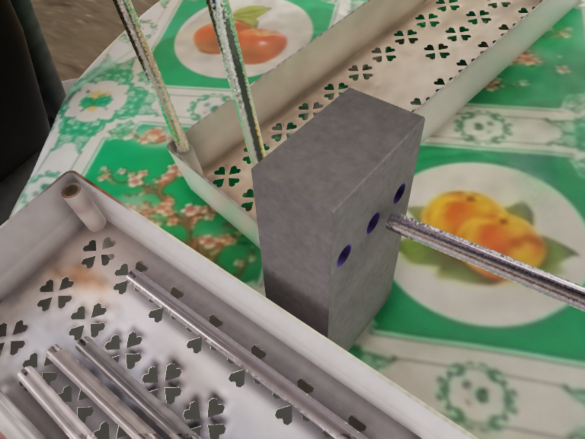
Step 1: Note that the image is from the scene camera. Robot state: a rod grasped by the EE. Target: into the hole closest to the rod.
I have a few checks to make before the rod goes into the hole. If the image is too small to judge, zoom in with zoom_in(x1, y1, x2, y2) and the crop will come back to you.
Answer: zoom_in(330, 170, 450, 290)
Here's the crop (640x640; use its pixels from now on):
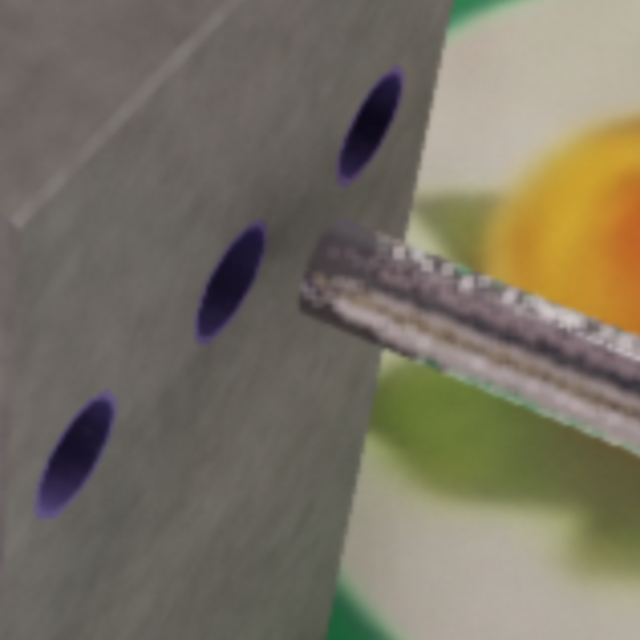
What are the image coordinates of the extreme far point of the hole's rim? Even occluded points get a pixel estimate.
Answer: x=247, y=290
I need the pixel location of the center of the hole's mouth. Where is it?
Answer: x=230, y=282
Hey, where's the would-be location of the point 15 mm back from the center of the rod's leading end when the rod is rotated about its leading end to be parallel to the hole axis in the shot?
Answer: x=508, y=360
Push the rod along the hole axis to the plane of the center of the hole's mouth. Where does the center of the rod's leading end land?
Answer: x=266, y=237
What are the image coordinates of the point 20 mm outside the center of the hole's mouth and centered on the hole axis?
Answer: x=476, y=409
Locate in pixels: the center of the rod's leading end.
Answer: x=322, y=266
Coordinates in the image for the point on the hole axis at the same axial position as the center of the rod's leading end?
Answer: x=287, y=312
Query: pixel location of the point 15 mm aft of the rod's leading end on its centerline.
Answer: x=515, y=344
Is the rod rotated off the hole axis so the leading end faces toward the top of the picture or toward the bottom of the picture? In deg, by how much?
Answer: down, 5 degrees
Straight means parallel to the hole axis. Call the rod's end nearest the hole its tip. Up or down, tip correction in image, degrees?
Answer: Up 5°
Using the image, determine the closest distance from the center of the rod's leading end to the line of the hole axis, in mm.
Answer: 4.8 mm
